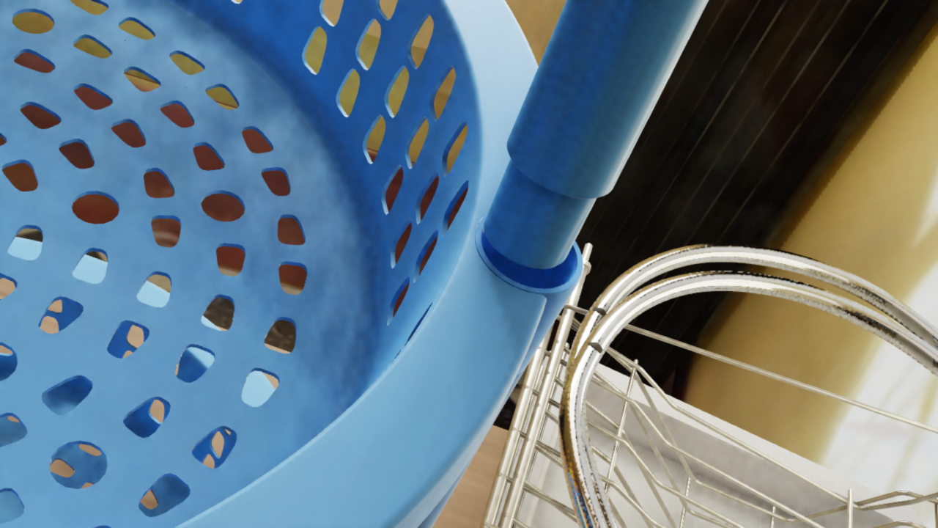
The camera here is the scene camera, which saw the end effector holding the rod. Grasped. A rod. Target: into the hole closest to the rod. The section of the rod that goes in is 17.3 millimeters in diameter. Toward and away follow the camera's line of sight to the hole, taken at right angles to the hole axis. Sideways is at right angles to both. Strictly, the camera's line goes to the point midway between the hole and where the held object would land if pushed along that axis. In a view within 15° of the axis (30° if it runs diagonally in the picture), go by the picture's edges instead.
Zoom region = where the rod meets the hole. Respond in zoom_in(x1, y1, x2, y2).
zoom_in(280, 0, 690, 410)
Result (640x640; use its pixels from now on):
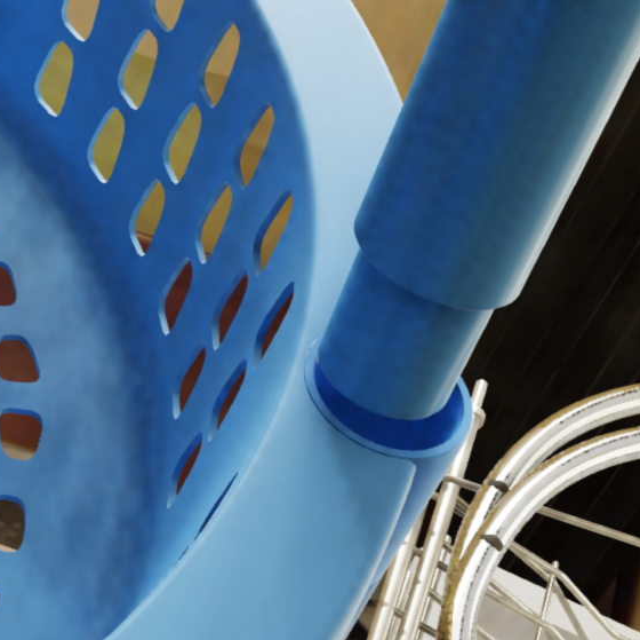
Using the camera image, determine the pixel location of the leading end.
(381, 376)
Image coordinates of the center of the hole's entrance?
(389, 388)
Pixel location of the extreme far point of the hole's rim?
(412, 343)
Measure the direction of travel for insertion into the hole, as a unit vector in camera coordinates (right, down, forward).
[-0.30, 0.65, 0.70]
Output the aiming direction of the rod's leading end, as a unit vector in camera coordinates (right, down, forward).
[-0.33, 0.76, 0.56]
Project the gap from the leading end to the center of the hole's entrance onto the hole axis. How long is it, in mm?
2.0 mm
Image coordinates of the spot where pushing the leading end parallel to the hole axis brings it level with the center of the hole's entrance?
(376, 386)
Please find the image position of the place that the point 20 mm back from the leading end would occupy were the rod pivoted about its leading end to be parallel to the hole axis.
(440, 261)
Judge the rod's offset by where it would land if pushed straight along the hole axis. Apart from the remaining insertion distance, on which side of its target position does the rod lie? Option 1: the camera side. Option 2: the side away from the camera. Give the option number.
1
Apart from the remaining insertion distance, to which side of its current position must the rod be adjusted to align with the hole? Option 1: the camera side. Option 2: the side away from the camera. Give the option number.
2
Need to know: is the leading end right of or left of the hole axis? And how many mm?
1.6 mm left
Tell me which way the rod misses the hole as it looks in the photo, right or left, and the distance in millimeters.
Left, 1.6 millimeters
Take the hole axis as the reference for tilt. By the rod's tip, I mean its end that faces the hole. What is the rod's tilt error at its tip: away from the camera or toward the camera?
The tip is off by 10° toward the camera.
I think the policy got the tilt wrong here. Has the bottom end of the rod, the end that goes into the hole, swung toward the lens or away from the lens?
toward
